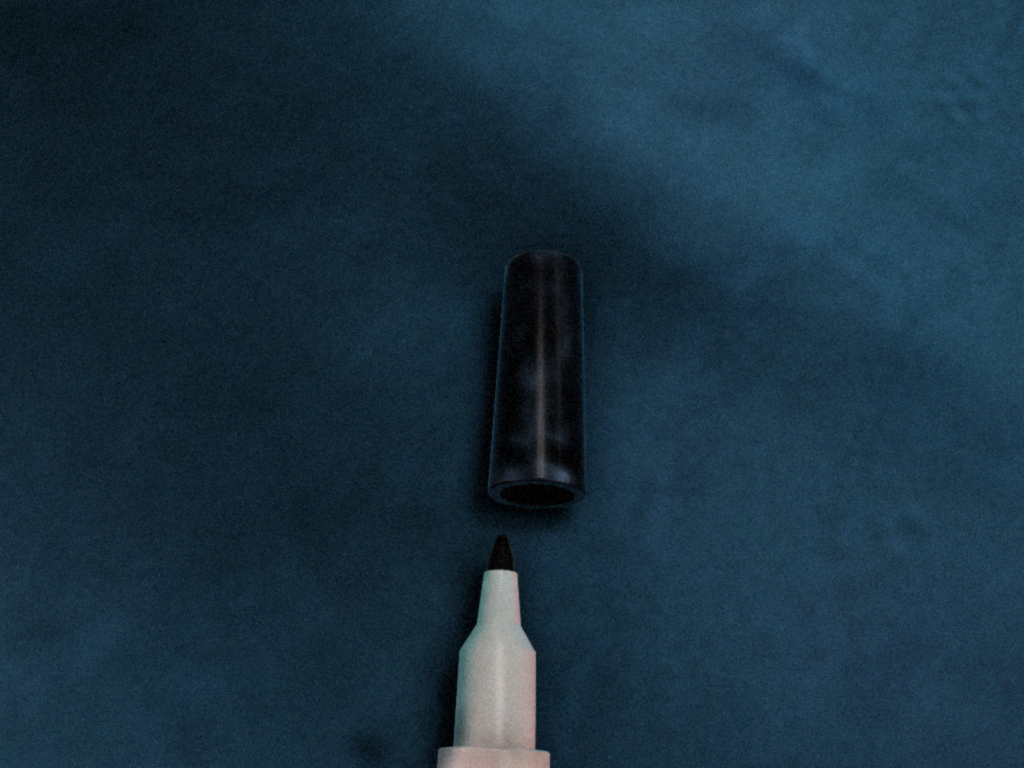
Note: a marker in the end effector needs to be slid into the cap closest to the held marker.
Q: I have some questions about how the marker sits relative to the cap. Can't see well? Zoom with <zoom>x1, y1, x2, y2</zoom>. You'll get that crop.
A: <zoom>300, 450, 610, 760</zoom>
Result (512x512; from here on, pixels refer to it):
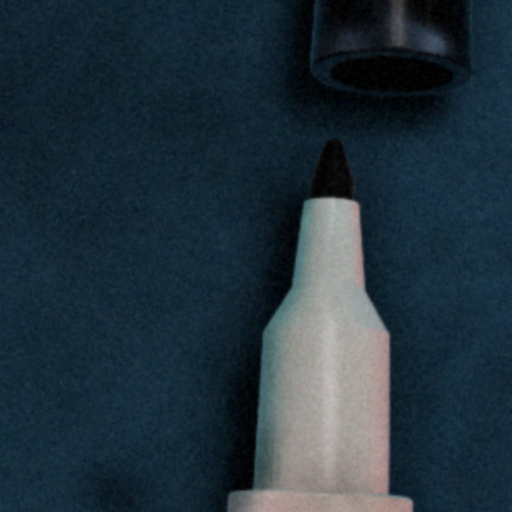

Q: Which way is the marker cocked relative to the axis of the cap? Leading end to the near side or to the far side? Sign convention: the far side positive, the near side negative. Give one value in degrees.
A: 0.3

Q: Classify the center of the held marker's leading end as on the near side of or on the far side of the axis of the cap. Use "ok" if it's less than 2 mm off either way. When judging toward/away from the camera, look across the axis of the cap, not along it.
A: Near side

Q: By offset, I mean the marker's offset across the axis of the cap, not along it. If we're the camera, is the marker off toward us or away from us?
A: toward us

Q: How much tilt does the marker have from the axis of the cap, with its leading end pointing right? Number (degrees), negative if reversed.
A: -0.3

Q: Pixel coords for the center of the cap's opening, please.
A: (391, 74)

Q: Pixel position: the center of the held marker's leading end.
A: (333, 141)

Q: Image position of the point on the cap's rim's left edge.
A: (329, 72)

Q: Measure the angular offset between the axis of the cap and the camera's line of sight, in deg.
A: 73.3

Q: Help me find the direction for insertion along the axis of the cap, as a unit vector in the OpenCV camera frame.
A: [0.04, -0.92, 0.39]

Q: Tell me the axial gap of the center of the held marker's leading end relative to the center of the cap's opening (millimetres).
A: 8

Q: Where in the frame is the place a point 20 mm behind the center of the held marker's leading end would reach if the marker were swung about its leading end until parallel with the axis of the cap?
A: (324, 356)

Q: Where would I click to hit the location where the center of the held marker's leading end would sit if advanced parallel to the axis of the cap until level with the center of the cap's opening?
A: (337, 61)
